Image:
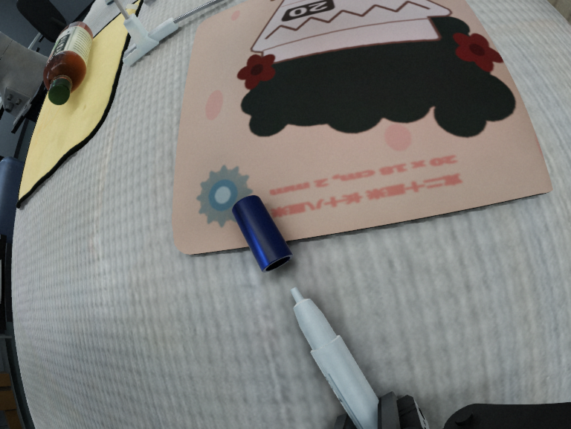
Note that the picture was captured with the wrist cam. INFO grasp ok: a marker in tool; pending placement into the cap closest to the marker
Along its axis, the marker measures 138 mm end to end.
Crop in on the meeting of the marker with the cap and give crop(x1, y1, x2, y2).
crop(210, 210, 360, 360)
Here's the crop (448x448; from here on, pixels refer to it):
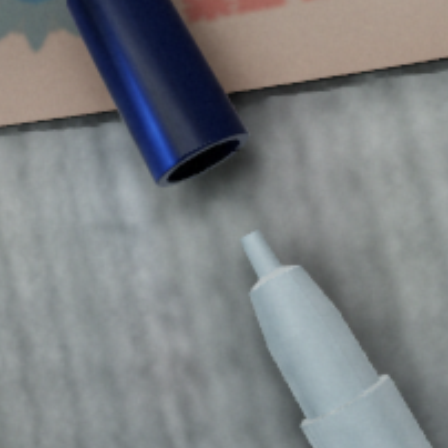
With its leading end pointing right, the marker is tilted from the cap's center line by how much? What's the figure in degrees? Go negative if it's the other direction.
0.2
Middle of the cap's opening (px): (203, 161)
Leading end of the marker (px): (249, 235)
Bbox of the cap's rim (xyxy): [167, 139, 240, 182]
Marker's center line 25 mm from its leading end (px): (339, 391)
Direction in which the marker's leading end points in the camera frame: [-0.48, -0.80, 0.36]
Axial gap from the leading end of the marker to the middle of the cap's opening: 12 mm
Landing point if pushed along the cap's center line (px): (208, 162)
